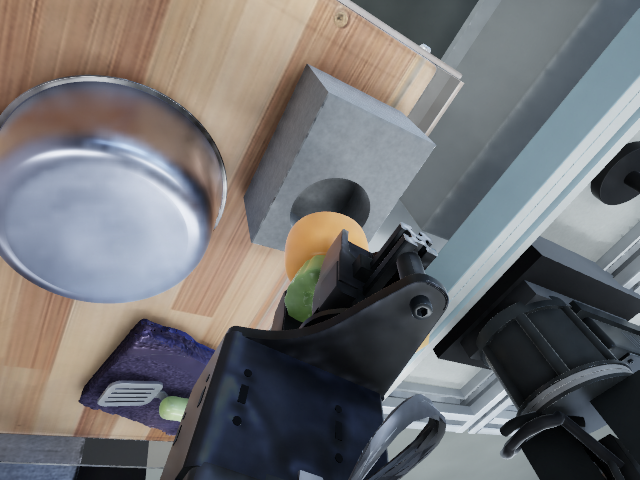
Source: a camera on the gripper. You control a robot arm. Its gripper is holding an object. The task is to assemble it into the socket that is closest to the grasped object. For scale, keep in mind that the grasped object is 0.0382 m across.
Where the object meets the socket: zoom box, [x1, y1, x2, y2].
[210, 90, 450, 330]
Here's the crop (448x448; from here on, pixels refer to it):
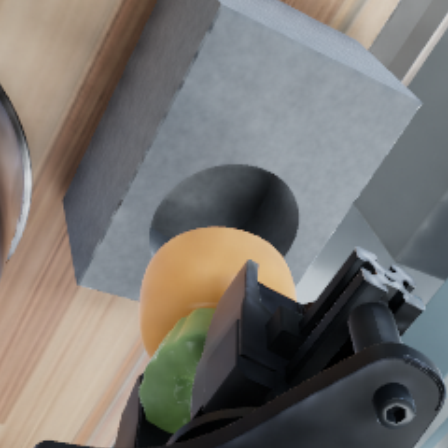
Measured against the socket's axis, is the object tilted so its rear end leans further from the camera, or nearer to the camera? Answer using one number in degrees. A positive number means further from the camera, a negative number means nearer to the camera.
-11
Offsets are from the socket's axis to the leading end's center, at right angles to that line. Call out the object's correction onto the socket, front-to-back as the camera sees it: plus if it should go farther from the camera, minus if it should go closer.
+5.2 mm
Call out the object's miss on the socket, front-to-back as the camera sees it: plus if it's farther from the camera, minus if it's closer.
-5.2 mm
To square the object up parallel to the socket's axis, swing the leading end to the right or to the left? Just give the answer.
Left
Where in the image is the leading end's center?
(217, 289)
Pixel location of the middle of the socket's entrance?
(225, 231)
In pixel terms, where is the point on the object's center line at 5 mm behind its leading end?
(217, 300)
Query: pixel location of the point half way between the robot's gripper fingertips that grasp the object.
(222, 351)
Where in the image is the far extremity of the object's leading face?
(239, 346)
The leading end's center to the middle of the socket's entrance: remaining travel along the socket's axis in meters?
0.0279 m
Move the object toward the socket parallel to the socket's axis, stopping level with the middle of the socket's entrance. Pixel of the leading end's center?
(193, 228)
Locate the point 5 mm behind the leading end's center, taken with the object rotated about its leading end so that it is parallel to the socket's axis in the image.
(222, 301)
